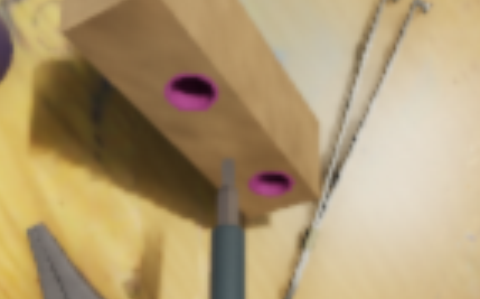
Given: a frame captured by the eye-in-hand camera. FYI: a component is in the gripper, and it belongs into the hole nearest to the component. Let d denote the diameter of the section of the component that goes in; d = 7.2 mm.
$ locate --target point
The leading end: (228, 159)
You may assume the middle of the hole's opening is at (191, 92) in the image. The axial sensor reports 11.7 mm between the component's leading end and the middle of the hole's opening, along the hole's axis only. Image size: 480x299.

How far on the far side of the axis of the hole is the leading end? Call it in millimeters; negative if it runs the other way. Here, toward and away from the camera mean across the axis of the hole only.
5
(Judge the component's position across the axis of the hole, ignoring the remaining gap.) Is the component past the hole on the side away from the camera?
Yes
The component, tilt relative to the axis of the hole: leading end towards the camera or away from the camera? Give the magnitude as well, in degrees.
2 degrees away
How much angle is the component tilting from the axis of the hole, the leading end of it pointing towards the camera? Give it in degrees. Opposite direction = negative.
-2
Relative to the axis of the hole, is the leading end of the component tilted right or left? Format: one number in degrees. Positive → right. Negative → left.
-1
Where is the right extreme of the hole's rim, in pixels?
(214, 94)
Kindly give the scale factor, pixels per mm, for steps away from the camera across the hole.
3.4
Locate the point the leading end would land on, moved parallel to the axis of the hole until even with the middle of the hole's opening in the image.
(230, 112)
